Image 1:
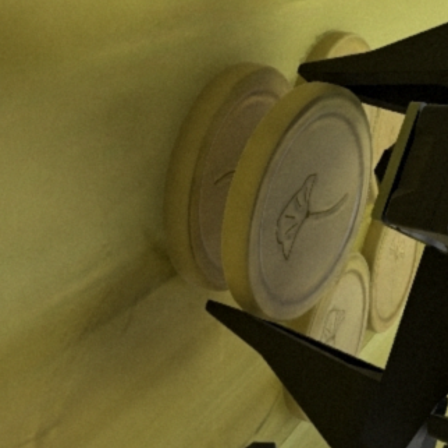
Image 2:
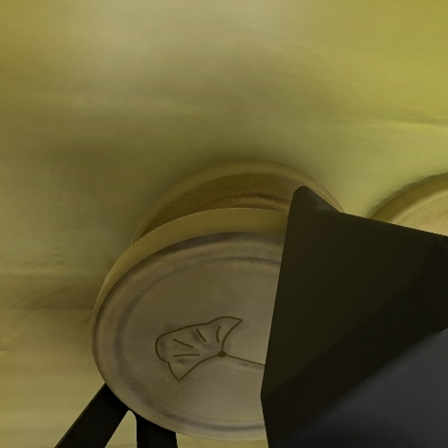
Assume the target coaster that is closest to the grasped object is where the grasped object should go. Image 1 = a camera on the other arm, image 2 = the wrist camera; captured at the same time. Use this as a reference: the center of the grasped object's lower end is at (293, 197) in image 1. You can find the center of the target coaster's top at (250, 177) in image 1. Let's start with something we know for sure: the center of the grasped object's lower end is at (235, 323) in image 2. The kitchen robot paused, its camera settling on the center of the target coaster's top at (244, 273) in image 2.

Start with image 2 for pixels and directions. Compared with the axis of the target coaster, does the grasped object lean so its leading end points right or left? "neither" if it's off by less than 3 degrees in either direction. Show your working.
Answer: Leading end at (235, 323)
10 mm back along its center line: (238, 354)
If it were straight, that would be at (241, 354)
The difference has a component of 3.9 px left
At about 3.79 px/mm, that's 3.9 / 3.79 = 1.0 mm
Its rear end leans asin(1.0 / 10) = 6° that way, so its leading end points right
Answer: right

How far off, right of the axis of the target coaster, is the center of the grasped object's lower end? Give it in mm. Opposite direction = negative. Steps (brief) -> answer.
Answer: Leading end at (235, 323), target coaster at (244, 273)
Gap along the axis ≈ 20.0 mm
Pushed straight on, it lands at (225, 274)
Its miss has a component of 18.9 px left
Scale that way ≈ 2.92 px/mm
Offset = 18.9 / 2.92 = 6.5 mm
Answer: -6.5

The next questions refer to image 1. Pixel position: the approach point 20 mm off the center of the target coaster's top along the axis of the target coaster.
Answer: (302, 189)

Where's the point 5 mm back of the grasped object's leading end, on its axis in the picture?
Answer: (305, 201)

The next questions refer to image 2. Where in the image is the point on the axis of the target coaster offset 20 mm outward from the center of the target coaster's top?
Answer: (257, 321)

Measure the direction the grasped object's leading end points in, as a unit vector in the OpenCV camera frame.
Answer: [0.01, -0.37, 0.93]

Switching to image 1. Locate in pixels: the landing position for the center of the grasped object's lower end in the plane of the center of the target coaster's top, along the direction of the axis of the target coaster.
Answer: (241, 185)

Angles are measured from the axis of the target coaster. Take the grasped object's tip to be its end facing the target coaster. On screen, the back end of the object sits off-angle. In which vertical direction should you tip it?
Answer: Up

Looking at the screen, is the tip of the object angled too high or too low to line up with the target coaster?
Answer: Too high
